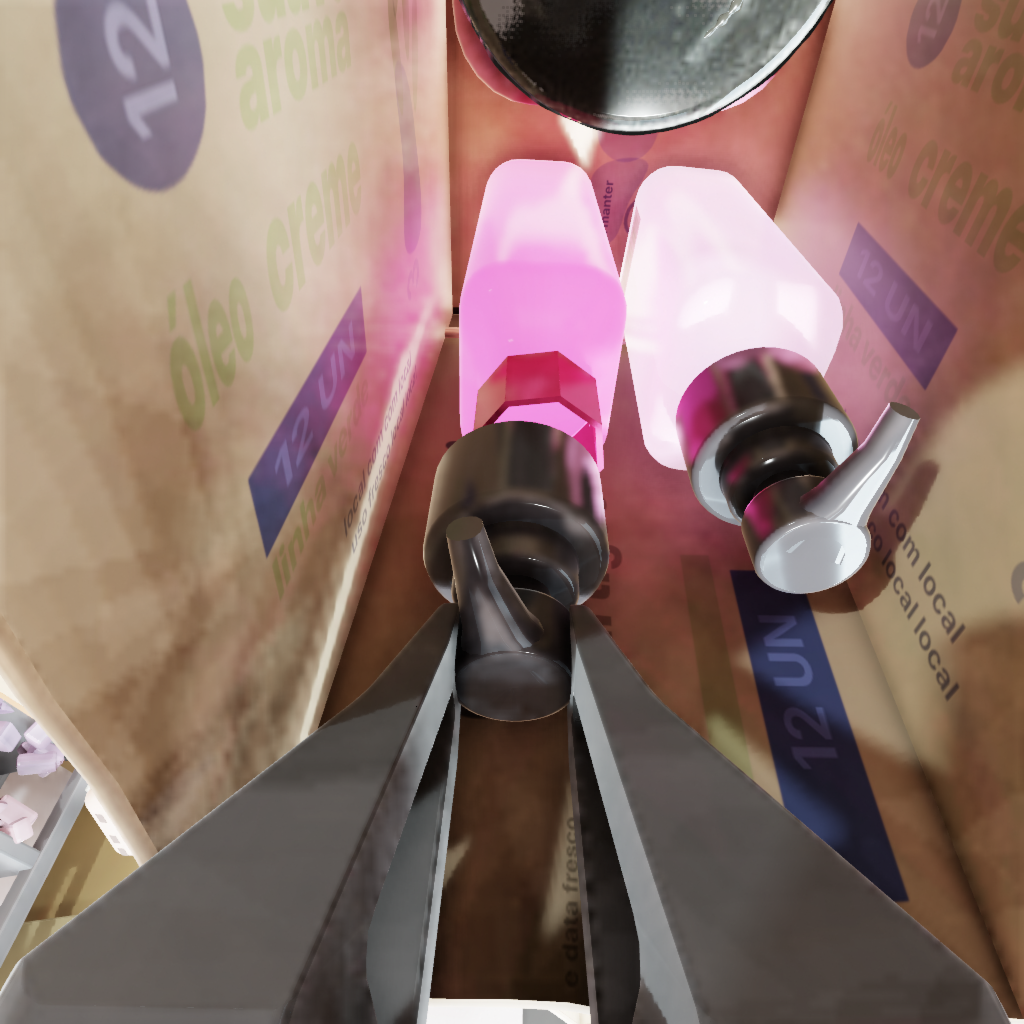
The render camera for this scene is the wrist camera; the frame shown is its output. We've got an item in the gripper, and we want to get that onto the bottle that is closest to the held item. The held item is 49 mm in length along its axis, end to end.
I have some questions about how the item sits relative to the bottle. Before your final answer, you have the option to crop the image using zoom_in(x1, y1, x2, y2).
zoom_in(290, 200, 810, 720)
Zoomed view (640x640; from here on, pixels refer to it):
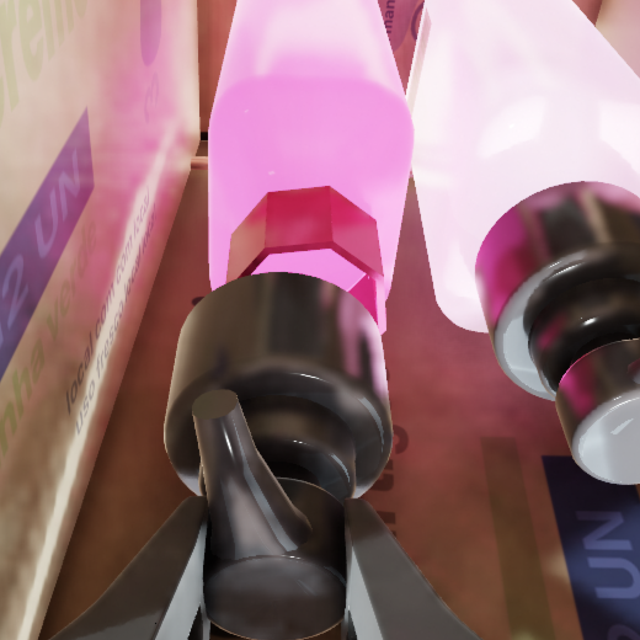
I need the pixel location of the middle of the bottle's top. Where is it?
[306, 311]
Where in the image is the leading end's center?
[280, 357]
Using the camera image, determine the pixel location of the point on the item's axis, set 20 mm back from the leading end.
[278, 440]
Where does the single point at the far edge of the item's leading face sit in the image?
[280, 430]
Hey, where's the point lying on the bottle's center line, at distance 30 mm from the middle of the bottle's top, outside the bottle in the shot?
[307, 429]
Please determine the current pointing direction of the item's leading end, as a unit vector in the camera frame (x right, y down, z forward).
[0.02, -0.66, 0.75]
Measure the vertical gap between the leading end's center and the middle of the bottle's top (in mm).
8.6 mm
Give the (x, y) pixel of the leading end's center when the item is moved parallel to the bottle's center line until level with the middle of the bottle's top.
[280, 327]
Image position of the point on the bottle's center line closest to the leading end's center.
[306, 341]
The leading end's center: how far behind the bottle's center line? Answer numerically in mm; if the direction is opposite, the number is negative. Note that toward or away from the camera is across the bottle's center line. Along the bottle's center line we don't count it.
+3.5
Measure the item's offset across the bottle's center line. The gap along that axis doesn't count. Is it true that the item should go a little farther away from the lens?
No
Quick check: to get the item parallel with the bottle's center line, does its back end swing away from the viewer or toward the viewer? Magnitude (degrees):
0°
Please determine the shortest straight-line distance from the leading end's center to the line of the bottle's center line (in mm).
5.8 mm
